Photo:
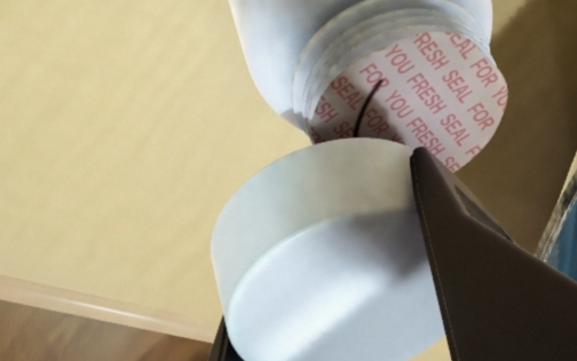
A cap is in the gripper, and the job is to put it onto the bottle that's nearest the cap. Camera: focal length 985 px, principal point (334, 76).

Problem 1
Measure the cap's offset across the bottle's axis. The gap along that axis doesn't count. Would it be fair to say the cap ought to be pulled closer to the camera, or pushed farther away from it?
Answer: pulled
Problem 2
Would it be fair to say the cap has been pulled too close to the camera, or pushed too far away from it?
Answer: pushed
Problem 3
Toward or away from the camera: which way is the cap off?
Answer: Away from the camera
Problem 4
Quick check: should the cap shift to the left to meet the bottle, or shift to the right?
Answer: It should shift to the right.
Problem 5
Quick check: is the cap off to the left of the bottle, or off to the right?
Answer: It's off to the left.
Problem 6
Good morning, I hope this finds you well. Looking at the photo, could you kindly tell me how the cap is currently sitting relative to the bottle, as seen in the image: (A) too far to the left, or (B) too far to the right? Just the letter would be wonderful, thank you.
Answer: A
